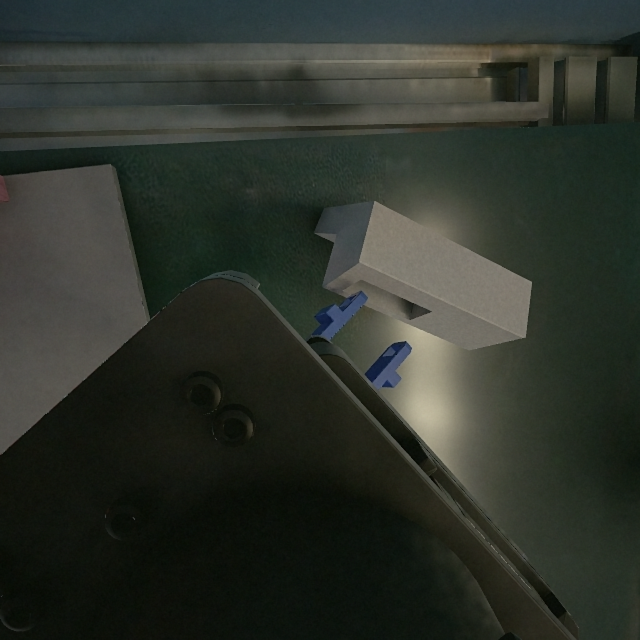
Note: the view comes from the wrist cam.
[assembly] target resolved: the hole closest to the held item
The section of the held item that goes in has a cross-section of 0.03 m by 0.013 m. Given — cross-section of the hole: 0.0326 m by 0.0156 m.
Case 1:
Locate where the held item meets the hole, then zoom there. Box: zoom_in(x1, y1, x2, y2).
zoom_in(300, 230, 470, 400)
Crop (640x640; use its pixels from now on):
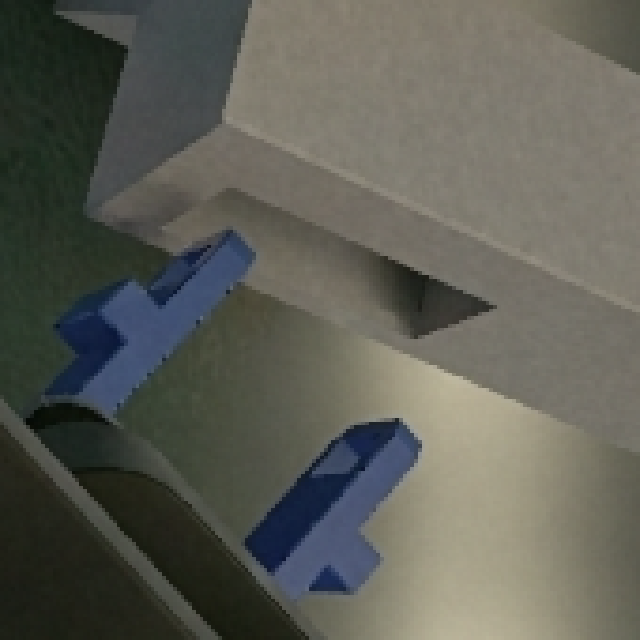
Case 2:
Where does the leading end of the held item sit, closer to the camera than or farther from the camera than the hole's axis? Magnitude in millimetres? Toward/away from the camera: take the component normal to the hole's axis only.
0.0 mm
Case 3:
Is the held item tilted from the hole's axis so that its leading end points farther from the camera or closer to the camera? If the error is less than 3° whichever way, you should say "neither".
farther
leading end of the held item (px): [308, 341]
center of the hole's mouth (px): [327, 267]
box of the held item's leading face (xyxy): [190, 223, 430, 450]
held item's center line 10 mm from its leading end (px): [246, 408]
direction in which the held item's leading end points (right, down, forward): [0.66, -0.67, 0.33]
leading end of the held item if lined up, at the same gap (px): [310, 342]
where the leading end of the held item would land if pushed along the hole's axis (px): [325, 267]
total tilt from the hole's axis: 27°
